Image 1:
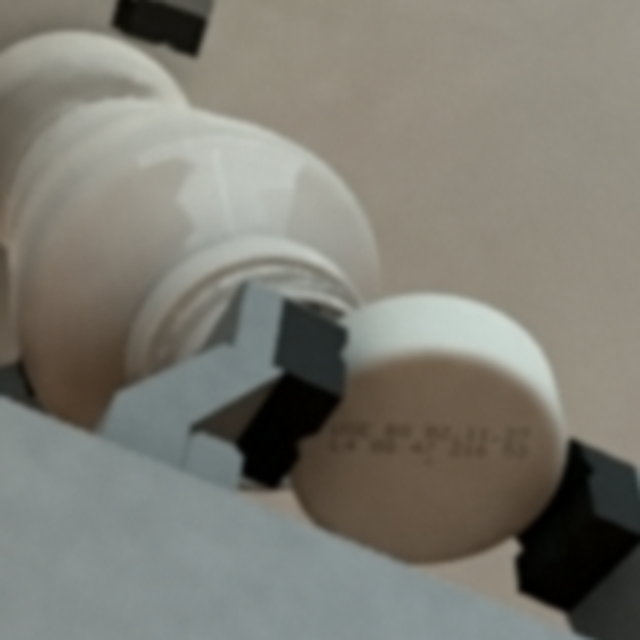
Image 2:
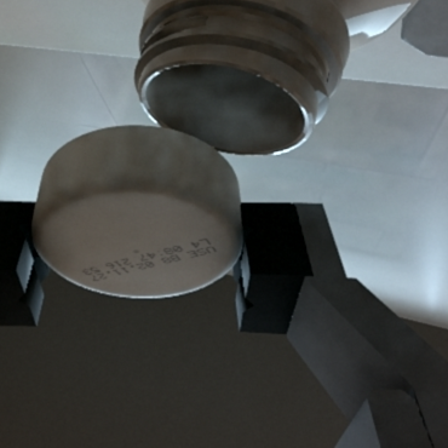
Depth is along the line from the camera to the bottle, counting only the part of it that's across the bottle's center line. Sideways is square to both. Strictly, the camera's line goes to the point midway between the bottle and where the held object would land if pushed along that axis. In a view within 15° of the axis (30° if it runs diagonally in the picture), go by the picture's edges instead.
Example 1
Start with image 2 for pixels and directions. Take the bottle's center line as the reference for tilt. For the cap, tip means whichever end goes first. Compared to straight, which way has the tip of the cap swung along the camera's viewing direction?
Away from the camera

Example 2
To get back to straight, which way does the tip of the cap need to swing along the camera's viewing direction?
Toward the camera

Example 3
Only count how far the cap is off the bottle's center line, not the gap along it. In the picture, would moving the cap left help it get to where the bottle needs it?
No

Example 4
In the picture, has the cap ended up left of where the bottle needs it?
Yes

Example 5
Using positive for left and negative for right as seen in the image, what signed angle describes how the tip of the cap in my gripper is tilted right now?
12°

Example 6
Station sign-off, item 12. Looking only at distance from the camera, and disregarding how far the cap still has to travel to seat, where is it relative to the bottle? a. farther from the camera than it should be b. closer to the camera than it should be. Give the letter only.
a
